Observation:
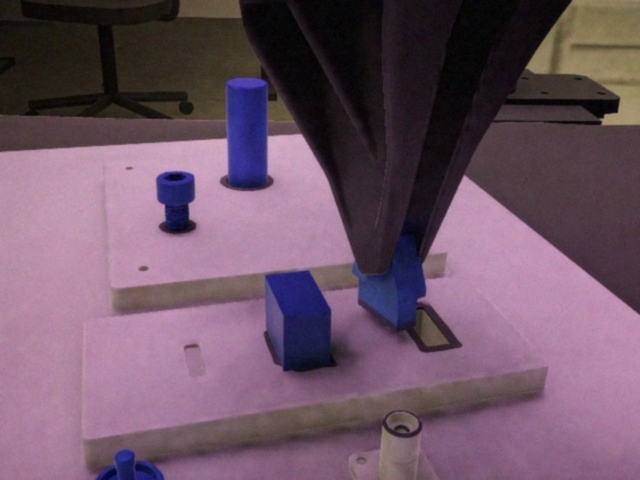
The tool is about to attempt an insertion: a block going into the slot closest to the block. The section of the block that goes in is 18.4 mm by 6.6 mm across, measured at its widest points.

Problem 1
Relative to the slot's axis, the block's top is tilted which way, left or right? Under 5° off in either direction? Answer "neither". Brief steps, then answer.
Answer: Leading end at (385,314)
10 mm back along its center line: (387,283)
If it were straight, that would be at (388,283)
The difference has a component of 0.7 px left
At about 3.66 px/mm, that's 0.7 / 3.66 = 0.2 mm
Its top leans asin(0.2 / 10) = 1° that way, so its leading end points right
Answer: neither

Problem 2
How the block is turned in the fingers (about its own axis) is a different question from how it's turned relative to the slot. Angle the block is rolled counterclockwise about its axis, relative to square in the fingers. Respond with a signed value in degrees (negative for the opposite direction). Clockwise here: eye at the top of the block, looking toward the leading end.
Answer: 4

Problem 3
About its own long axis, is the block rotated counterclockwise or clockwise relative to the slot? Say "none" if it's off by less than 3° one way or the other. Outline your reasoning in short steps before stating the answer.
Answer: Across its leading end, its midline runs from (376,317) to (395,311)
Matched to the slot, that would run from (374,316) to (396,313)
So it's rolled about 16° counterclockwise
Answer: Counterclockwise
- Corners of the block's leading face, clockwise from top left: (357,303), (376,298), (415,326), (396,332)
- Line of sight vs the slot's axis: 58°
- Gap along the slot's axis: 2.3 mm
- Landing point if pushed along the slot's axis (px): (385,321)
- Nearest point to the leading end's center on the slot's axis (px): (425,318)
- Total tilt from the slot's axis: 2°
